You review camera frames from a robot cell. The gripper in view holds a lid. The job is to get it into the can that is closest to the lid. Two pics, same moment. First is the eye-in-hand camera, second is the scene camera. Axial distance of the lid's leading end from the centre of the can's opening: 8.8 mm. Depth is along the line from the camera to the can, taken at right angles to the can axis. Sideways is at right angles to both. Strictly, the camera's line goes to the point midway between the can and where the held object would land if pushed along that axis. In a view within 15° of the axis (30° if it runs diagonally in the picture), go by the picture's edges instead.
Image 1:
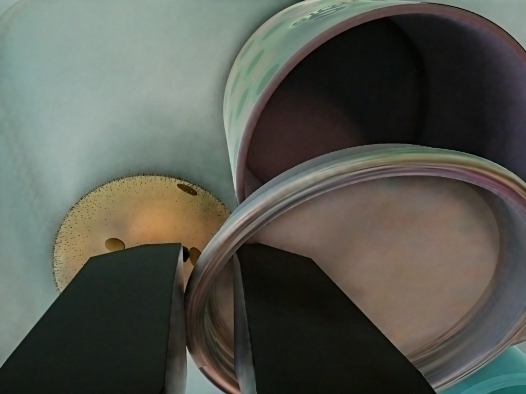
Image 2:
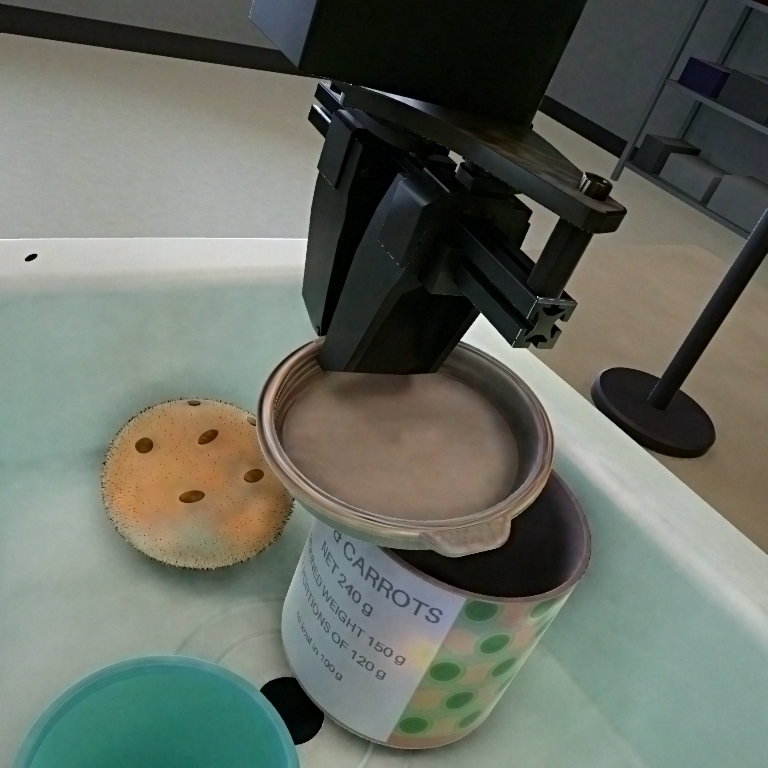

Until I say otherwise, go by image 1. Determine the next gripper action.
Tilt the lid's back end 6.7° right and 10.2° closer to the camera, pivoting on its leading end. Shift the lid 17.3 mm right and 7.8 mm closer to the camera. Then guide it straight in.
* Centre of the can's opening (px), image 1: [397, 177]
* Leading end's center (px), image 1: [357, 278]
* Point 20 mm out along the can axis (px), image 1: [445, 223]
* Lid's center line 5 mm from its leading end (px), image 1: [365, 298]
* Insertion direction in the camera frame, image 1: [-0.11, -0.40, 0.91]
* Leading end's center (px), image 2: [401, 444]
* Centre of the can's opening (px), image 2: [466, 493]
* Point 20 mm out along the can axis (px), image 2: [499, 429]
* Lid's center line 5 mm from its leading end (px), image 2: [404, 428]
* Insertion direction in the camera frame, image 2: [-0.31, 0.79, 0.54]
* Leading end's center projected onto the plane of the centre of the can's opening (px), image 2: [389, 473]
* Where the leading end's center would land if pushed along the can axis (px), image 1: [344, 254]
